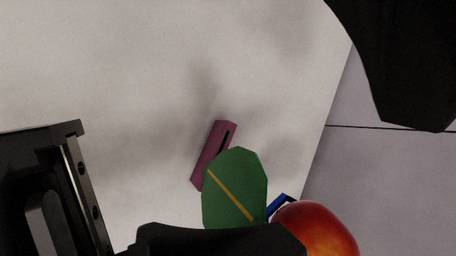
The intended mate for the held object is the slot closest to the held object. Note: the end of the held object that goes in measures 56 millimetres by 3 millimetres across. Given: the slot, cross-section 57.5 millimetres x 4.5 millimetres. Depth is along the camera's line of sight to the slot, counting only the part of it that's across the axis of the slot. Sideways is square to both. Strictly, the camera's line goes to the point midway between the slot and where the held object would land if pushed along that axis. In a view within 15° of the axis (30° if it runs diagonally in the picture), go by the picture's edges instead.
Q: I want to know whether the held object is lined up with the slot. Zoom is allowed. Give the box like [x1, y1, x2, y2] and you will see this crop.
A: [180, 110, 310, 240]
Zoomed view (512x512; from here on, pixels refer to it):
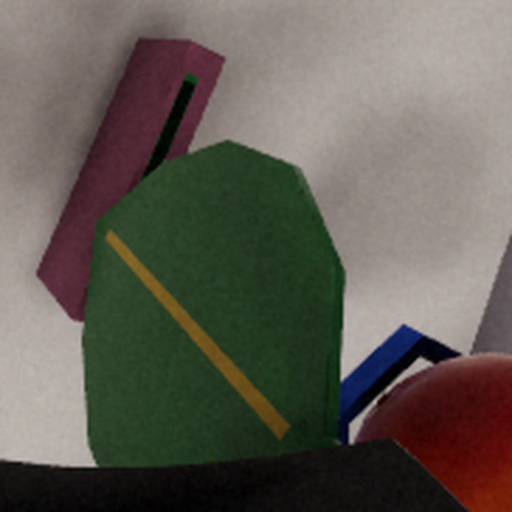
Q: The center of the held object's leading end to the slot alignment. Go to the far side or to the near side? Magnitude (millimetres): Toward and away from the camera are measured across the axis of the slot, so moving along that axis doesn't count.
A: 6.1 mm to the far side
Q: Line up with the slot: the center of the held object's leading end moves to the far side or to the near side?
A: far side
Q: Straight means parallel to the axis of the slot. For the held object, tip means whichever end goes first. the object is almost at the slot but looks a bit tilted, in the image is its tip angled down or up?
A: its tip is angled up.
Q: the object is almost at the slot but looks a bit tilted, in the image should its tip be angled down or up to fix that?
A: its tip should be angled down.
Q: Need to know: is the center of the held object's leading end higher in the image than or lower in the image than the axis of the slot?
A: lower
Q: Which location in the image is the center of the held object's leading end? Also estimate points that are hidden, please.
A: [100, 222]
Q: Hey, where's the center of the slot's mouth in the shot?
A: [154, 167]
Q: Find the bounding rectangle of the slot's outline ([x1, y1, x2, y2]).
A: [110, 79, 195, 257]
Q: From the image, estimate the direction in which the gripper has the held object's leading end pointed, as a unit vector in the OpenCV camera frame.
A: [-0.39, -0.13, 0.91]
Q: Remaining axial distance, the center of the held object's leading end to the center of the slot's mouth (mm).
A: 0.3 mm
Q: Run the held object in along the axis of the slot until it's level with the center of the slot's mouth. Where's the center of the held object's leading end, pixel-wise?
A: [100, 222]
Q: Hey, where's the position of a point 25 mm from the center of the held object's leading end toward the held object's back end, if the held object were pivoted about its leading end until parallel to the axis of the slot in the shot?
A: [131, 245]
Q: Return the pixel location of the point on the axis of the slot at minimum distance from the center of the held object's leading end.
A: [154, 167]
